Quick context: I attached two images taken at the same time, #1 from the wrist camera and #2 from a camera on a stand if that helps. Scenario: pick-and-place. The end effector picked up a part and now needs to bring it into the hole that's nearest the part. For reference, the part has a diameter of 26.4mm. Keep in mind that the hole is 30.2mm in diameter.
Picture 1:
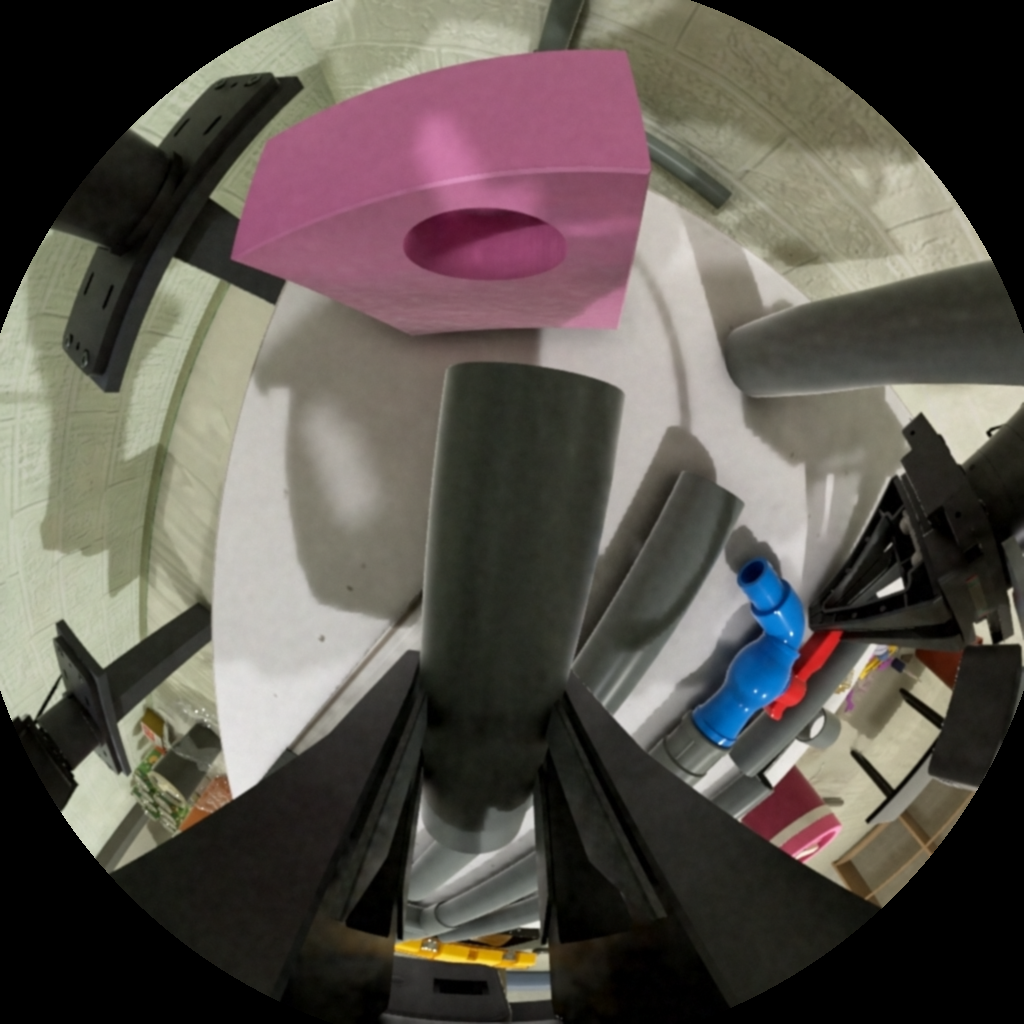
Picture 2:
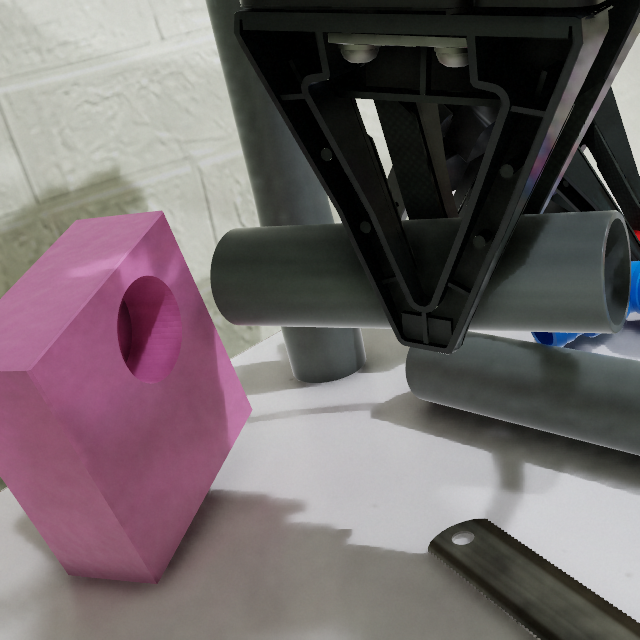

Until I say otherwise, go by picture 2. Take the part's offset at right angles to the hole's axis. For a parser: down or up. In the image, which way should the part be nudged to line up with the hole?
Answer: down

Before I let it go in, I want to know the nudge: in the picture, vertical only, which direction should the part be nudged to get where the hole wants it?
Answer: Down

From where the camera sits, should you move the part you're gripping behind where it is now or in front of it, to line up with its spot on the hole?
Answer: In front

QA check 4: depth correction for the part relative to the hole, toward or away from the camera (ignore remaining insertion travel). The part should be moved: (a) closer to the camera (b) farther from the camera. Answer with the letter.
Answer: a

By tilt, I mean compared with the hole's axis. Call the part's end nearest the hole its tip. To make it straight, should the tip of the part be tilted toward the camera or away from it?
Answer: The tip should be tilted 5.7° toward the camera.

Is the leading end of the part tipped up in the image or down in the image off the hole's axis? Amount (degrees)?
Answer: up, 2.9°

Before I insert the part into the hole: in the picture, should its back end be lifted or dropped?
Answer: Lifted
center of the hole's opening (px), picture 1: [485, 250]
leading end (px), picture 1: [536, 381]
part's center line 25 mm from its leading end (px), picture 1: [512, 544]
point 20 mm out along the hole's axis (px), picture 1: [480, 349]
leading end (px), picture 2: [239, 276]
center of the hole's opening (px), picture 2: [151, 329]
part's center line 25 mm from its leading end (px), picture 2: [318, 275]
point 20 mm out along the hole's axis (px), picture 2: [212, 326]
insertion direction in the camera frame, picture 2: [-0.90, 0.04, 0.43]
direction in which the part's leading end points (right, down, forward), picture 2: [-0.86, -0.01, 0.52]
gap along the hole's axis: 27 mm
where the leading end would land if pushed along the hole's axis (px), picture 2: [157, 282]
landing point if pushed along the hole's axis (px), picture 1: [539, 224]
